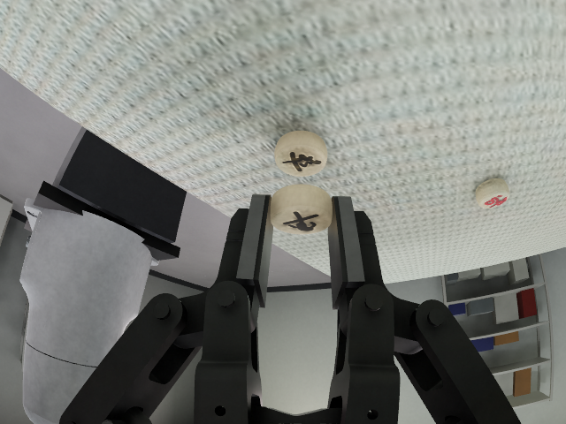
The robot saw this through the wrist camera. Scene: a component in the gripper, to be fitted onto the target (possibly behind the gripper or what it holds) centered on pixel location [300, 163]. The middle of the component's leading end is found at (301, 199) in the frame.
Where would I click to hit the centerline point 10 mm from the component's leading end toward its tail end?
(301, 221)
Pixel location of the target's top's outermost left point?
(275, 162)
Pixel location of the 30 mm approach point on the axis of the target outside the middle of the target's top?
(299, 222)
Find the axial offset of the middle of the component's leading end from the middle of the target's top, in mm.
22.7 mm
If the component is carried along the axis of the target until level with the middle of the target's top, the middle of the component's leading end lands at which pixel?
(302, 154)
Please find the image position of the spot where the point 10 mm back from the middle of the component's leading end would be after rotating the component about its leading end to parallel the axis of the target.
(300, 221)
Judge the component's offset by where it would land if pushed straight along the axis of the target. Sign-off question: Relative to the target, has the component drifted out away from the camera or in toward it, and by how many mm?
In toward the camera, 6.4 mm
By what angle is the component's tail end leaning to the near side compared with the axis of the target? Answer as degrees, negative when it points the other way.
1
